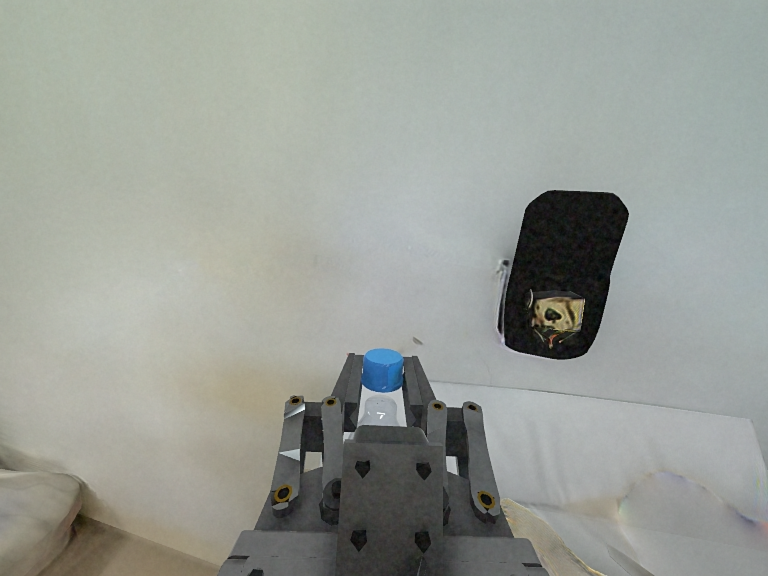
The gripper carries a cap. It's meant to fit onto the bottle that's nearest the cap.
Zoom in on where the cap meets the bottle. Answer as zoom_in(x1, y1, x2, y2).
zoom_in(310, 330, 430, 450)
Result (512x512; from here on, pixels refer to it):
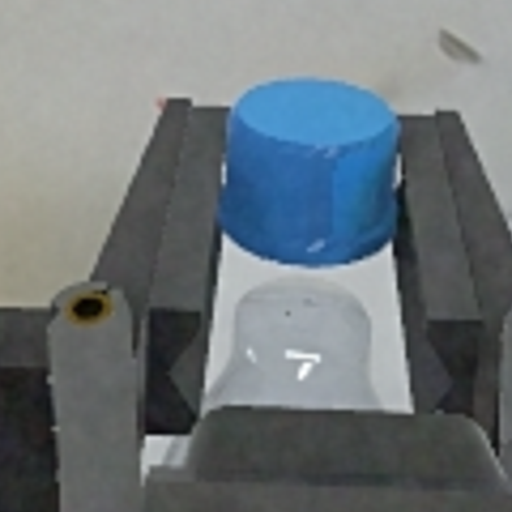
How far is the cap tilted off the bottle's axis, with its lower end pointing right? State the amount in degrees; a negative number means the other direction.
0.9
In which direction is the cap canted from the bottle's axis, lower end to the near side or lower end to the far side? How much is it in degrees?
6.9° to the near side
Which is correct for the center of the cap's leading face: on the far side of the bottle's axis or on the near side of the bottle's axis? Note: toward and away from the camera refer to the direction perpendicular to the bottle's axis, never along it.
far side
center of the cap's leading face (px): (307, 216)
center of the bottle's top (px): (302, 323)
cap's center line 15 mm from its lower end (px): (312, 139)
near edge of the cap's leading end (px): (303, 267)
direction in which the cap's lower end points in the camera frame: [-0.06, 0.99, 0.15]
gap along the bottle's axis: 20.9 mm
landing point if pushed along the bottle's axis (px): (300, 311)
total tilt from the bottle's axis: 6.9°
